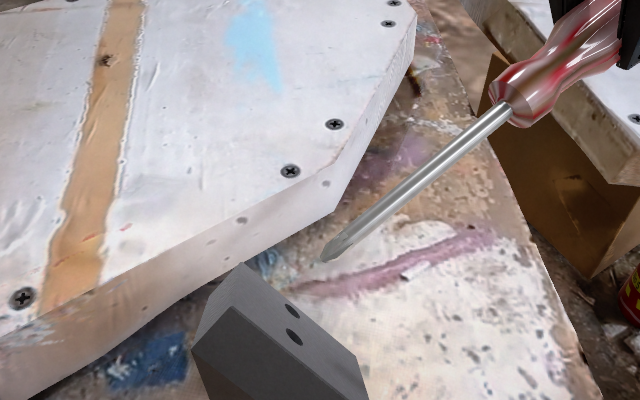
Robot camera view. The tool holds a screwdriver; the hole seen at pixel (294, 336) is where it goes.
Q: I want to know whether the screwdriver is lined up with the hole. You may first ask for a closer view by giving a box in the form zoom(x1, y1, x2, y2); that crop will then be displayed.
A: zoom(190, 160, 400, 370)
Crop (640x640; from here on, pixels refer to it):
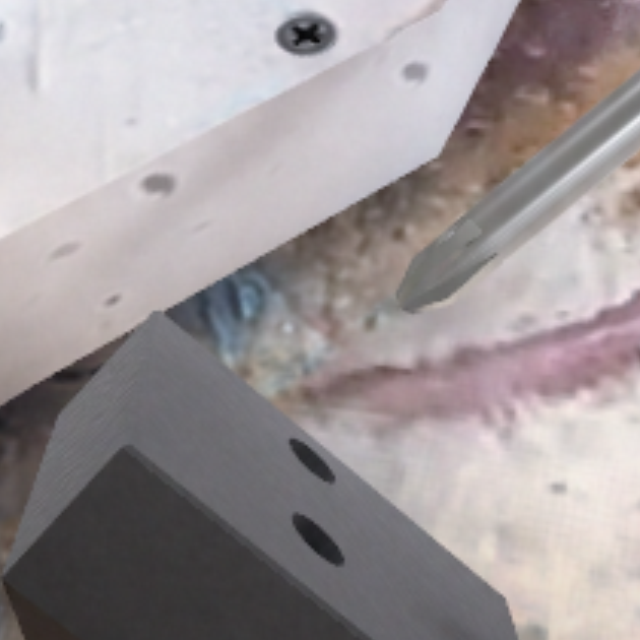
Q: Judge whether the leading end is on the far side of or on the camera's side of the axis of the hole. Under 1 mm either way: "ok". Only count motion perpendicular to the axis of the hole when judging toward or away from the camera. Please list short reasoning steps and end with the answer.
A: Leading end at (401, 306), hole at (318, 539)
Gap along the axis ≈ 20.4 mm
Pushed straight in, it lands at (256, 462)
Its miss has a component of 12.1 px away from the camera
Scale that way ≈ 3.19 px/mm
Offset = 12.1 / 3.19 = 3.8 mm
So: far side
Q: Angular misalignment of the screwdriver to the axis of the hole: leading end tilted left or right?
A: left
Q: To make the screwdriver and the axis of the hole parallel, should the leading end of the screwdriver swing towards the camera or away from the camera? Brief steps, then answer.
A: If it were straight, the screwdriver would be seen about 81° from end-on
It's seen about 93° from end-on
Its tail end leans 93 - 81 = 12° away from the camera, so its leading end points towards the camera
So: away
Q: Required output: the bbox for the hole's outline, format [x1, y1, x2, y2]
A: [291, 513, 344, 566]
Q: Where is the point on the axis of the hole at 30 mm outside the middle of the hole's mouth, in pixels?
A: (540, 302)
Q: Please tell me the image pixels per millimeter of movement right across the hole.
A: 11.0
